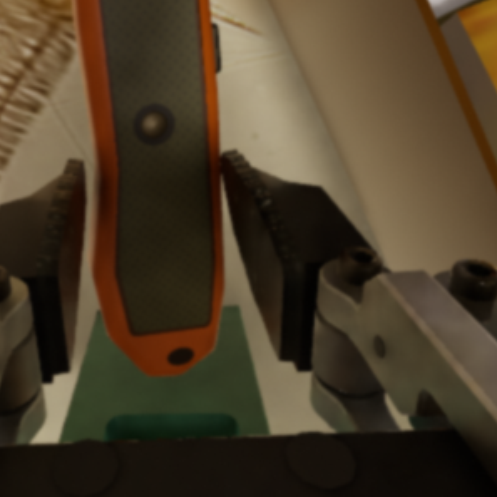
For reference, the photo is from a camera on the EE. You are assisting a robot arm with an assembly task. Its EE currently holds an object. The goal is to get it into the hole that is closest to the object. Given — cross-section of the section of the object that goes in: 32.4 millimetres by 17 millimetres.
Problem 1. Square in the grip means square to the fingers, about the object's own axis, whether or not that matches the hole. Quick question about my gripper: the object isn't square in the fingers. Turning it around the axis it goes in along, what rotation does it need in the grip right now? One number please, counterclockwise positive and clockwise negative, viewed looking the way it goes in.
-10.3°

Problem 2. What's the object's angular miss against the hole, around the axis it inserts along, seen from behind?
15.2 degrees counterclockwise

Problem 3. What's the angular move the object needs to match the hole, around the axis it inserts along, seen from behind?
15.2 degrees clockwise

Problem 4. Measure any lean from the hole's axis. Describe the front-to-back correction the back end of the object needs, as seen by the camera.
Leaning away from the camera

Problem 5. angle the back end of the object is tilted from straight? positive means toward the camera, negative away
+5.7°

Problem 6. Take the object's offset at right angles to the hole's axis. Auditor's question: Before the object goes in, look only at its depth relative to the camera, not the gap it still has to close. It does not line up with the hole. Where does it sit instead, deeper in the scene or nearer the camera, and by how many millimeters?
Deeper in the scene, 5.8 mm

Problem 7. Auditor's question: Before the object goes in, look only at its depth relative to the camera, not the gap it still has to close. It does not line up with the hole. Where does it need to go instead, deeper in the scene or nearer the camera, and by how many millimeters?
Nearer the camera, 5.8 mm
